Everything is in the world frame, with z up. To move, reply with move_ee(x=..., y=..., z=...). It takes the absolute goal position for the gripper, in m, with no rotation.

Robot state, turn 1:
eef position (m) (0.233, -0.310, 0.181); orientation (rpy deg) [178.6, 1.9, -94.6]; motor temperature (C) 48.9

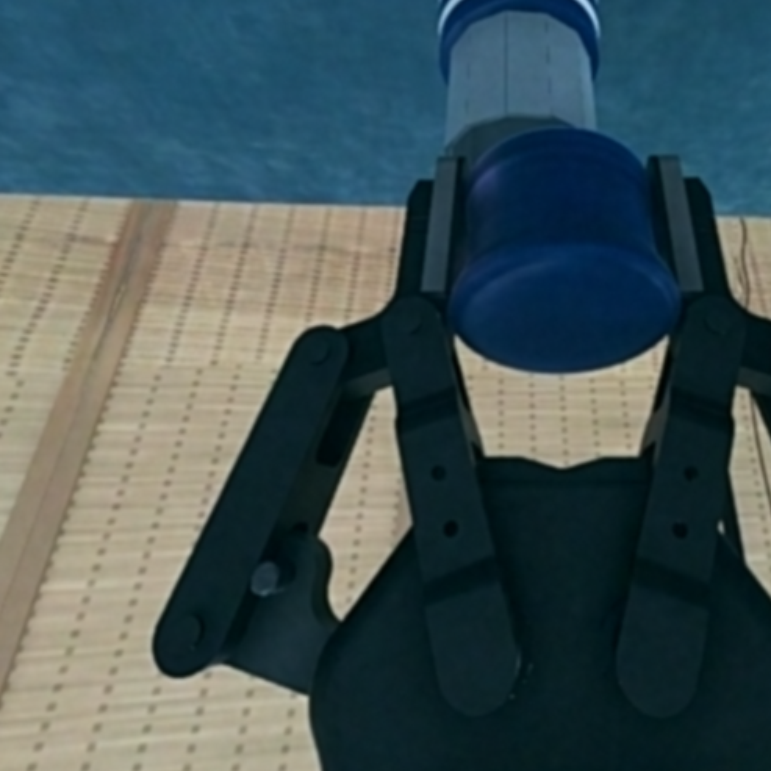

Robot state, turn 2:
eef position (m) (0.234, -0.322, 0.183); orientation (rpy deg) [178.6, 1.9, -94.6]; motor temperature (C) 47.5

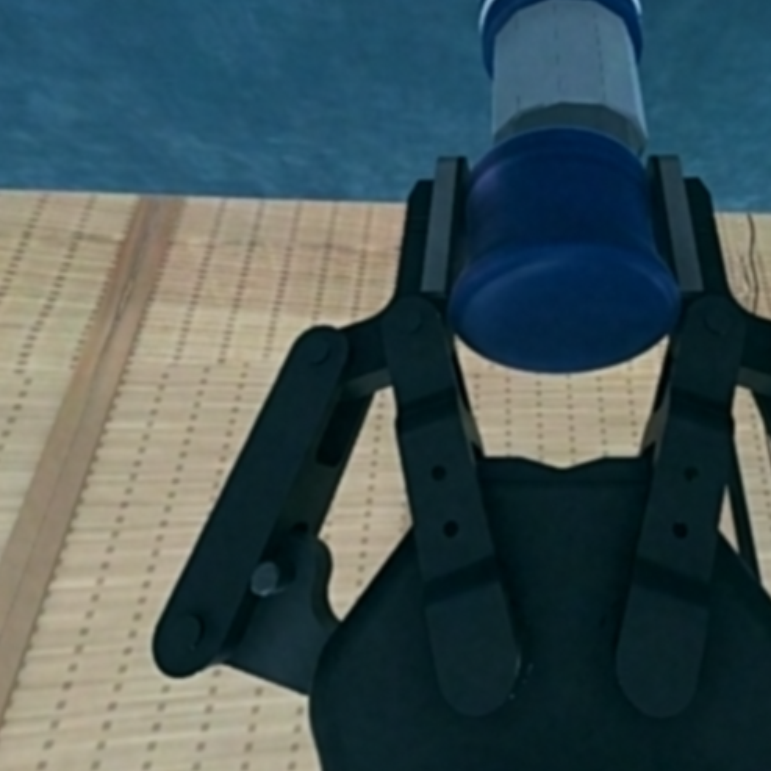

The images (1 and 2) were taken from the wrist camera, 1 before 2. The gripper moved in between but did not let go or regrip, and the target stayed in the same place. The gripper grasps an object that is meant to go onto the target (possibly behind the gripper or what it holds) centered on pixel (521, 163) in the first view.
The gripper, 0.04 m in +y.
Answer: move_ee(x=0.234, y=-0.282, z=0.183)
